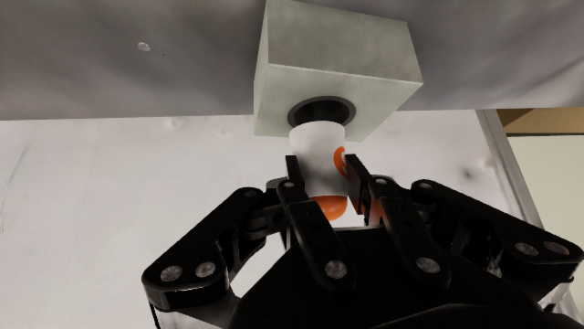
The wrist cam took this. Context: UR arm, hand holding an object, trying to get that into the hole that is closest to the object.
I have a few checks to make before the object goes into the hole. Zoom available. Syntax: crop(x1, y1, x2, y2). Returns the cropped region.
crop(230, 70, 410, 250)
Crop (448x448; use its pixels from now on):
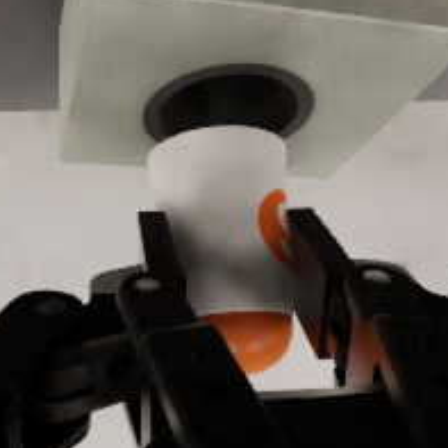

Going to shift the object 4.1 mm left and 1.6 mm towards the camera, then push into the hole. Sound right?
Not yet. That move goes the wrong way. Tilt the object's tail end 4° towards the camera, pivoting on its leading end. Move the object 4.1 mm right and 1.6 mm towards the camera. Then guide it straight in.
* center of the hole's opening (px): (227, 115)
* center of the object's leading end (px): (216, 157)
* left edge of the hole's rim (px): (158, 123)
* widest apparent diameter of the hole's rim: 141 px
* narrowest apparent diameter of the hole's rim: 74 px
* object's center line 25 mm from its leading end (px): (224, 247)
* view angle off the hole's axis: 59°
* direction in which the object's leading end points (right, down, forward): [-0.05, -0.95, 0.31]
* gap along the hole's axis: 11.4 mm
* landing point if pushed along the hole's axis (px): (212, 120)
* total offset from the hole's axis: 4.4 mm
